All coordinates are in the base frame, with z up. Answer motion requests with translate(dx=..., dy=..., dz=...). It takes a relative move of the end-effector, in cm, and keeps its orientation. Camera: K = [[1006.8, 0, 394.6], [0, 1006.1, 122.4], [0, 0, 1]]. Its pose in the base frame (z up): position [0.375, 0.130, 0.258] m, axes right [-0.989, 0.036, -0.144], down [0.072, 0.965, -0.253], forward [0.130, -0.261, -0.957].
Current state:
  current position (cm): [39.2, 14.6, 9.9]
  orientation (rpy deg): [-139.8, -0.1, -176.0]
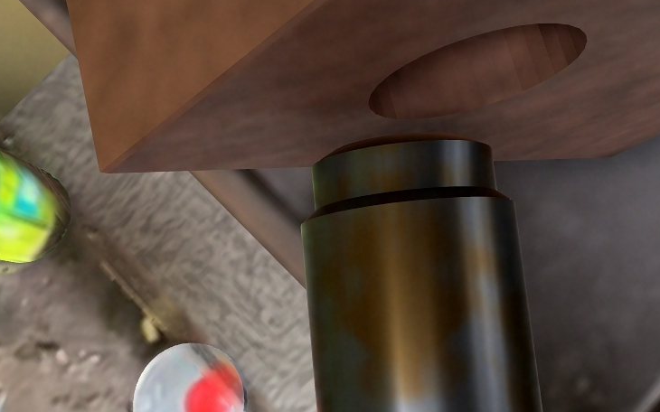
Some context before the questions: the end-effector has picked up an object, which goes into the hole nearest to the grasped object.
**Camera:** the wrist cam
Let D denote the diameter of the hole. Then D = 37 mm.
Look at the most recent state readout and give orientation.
[-139.8, -0.1, -176.0]

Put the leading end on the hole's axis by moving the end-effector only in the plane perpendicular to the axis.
translate(dx=-1.5, dy=-0.4, dz=-0.2)

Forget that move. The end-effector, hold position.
translate(dx=0.0, dy=0.0, dz=0.0)
